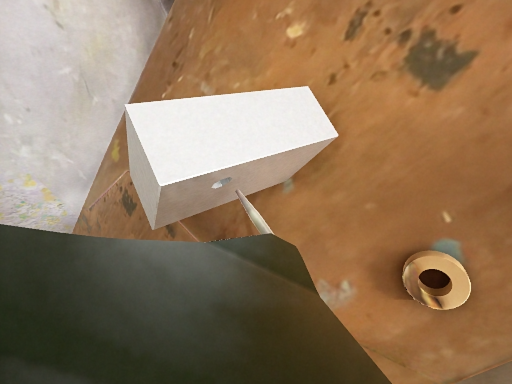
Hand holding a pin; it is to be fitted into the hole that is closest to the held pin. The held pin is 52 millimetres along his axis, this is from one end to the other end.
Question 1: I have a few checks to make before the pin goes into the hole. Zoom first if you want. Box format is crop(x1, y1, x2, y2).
crop(150, 150, 270, 270)
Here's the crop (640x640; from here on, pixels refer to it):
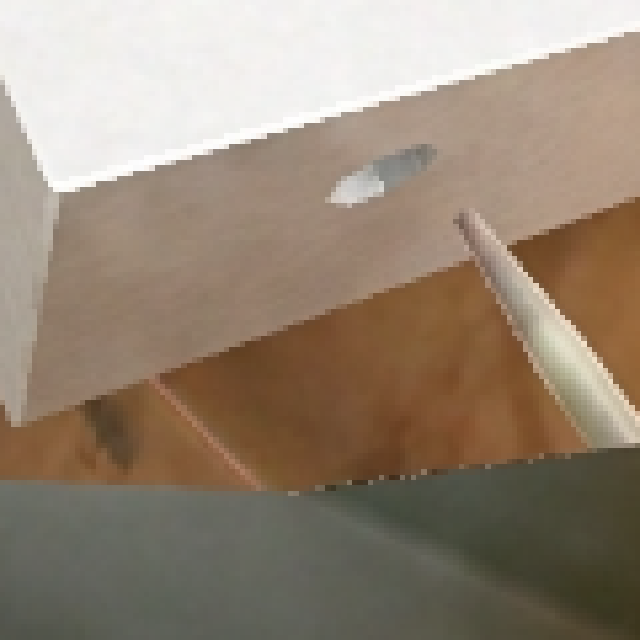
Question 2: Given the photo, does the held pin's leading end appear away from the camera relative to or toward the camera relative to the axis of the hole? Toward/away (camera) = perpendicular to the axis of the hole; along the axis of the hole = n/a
away
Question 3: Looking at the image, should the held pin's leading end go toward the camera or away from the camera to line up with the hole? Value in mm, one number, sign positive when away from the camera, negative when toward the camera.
-4.4
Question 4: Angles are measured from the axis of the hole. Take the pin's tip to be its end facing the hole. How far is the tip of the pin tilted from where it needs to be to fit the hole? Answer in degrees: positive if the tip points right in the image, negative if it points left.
-8°
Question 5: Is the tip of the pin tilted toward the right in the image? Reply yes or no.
no
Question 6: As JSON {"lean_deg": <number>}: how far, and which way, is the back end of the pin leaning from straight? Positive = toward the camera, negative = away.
{"lean_deg": 8}
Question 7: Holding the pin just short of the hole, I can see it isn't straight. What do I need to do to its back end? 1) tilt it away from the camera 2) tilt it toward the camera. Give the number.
1
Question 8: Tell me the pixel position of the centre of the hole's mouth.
(384, 175)
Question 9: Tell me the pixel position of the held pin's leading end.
(459, 211)
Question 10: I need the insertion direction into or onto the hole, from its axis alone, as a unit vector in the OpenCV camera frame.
[-0.45, -0.87, 0.20]
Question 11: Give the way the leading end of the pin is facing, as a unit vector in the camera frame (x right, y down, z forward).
[-0.56, -0.77, 0.31]
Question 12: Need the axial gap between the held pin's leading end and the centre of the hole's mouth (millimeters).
4.3
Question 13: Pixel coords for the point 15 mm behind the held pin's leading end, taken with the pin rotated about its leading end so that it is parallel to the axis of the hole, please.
(539, 371)
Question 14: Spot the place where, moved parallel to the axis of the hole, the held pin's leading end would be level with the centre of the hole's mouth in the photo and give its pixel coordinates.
(437, 166)
